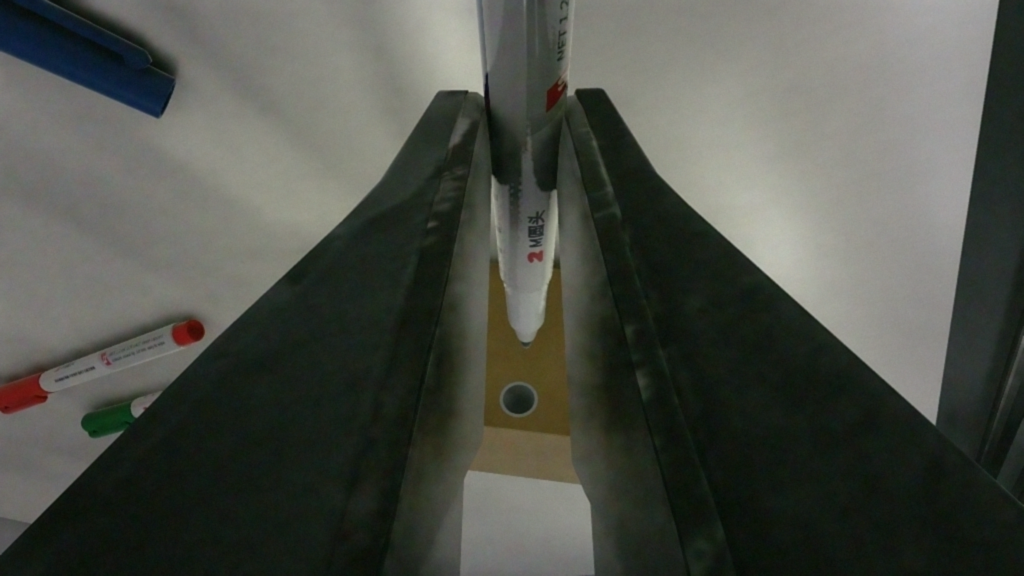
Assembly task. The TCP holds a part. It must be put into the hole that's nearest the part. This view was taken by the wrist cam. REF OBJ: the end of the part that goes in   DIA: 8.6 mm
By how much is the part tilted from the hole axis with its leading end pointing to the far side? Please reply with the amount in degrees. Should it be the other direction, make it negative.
6
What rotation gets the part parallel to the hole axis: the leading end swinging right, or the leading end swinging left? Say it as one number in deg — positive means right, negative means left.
1
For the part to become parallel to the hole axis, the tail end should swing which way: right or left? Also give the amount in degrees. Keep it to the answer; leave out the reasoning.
Left, 1 degree
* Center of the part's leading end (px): (526, 345)
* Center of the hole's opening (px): (518, 399)
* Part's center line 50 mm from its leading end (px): (526, 229)
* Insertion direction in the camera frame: [0.04, 0.58, 0.82]
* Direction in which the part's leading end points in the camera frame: [0.02, 0.48, 0.87]
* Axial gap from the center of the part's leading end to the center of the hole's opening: 31 mm
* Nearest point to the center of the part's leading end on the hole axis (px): (515, 345)
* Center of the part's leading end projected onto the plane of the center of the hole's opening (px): (528, 398)
